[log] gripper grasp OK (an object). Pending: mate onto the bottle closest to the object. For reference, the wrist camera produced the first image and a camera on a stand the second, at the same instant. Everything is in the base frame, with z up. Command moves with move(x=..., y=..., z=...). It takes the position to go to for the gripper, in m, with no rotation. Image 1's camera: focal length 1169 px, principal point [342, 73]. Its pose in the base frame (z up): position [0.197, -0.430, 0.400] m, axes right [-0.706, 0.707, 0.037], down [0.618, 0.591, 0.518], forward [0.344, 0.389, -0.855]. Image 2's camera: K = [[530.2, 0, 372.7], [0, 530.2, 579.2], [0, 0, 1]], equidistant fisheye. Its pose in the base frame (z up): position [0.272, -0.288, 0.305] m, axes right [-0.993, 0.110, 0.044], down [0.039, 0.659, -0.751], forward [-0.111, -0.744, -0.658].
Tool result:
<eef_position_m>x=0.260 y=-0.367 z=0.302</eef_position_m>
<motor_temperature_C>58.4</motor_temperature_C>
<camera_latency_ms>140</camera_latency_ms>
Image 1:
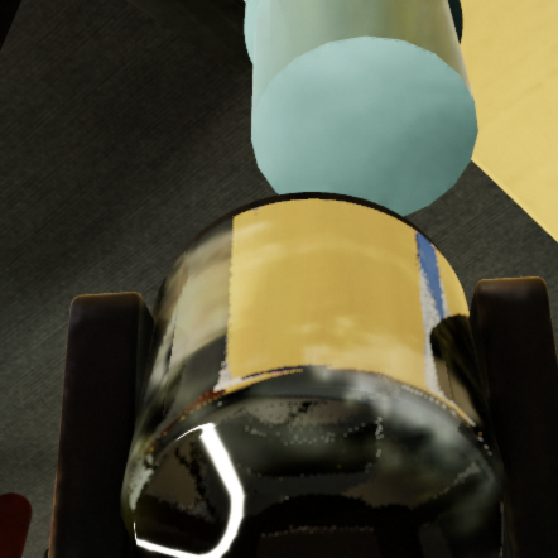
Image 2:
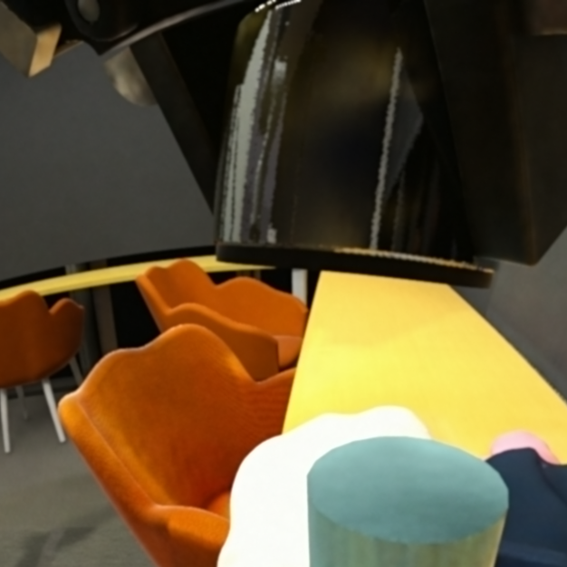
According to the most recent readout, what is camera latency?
140 ms
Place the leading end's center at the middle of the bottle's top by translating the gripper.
move(x=0.251, y=-0.364, z=0.270)
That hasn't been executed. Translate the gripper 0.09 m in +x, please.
move(x=0.350, y=-0.367, z=0.302)
